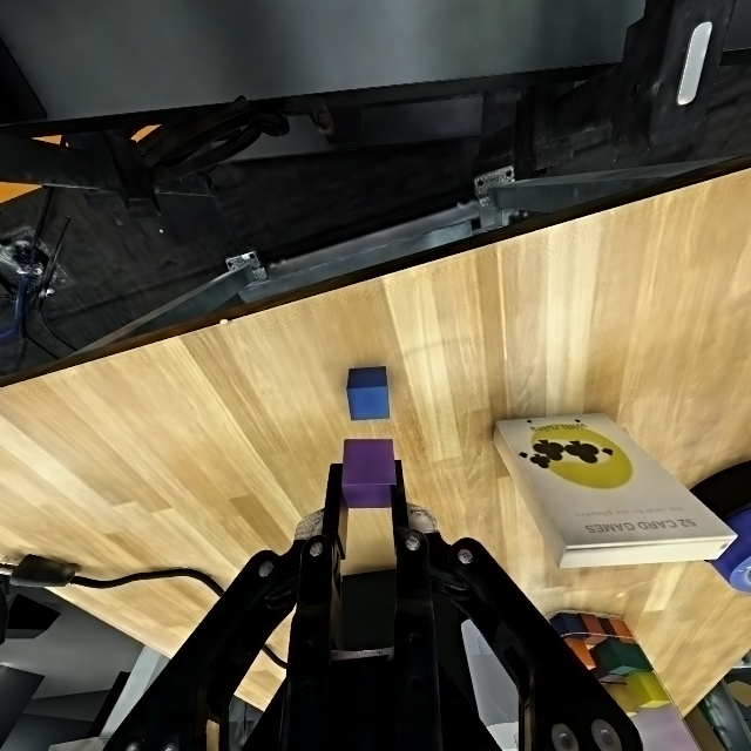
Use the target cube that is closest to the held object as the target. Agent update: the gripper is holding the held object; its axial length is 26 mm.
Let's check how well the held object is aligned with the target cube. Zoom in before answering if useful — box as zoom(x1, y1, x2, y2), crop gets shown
zoom(260, 350, 420, 510)
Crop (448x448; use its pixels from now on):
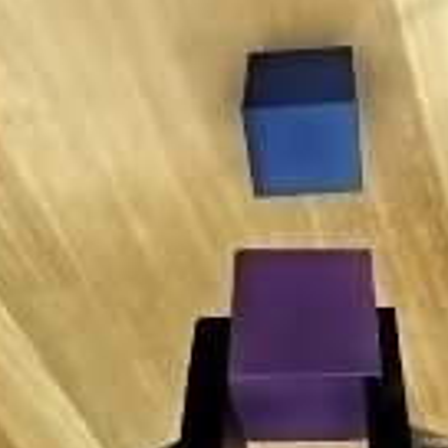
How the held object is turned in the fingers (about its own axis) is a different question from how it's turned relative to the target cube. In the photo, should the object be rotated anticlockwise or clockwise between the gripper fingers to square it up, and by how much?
It should be rotated 6.4° anticlockwise between the fingers.
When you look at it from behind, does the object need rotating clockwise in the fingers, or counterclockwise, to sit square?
counterclockwise
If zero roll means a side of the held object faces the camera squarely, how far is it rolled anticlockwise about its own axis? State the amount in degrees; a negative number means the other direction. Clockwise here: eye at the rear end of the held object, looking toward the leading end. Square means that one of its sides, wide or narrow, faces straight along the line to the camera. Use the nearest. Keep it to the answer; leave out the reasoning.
-1.3
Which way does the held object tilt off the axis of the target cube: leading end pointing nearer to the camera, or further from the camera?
Nearer
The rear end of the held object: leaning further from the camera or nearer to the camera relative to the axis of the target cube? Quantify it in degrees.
11.9 degrees further
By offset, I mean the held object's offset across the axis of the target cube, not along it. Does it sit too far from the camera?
Yes.
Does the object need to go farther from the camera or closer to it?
Closer to the camera, by 8.7 mm.
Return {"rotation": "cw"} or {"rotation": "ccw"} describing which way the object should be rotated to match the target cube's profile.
{"rotation": "ccw"}
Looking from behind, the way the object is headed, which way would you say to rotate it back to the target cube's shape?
Counterclockwise.
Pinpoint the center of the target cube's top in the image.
(304, 152)
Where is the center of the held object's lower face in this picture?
(302, 285)
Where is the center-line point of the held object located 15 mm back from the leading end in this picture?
(303, 356)
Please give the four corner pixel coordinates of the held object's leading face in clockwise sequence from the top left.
(234, 247), (371, 247), (362, 319), (239, 320)
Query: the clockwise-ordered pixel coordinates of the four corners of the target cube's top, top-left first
(240, 108), (358, 100), (363, 193), (253, 200)
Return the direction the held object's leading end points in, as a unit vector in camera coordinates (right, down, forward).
[-0.03, -0.68, 0.73]
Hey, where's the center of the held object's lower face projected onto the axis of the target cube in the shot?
(303, 253)
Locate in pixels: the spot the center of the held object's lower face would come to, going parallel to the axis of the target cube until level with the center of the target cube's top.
(302, 182)
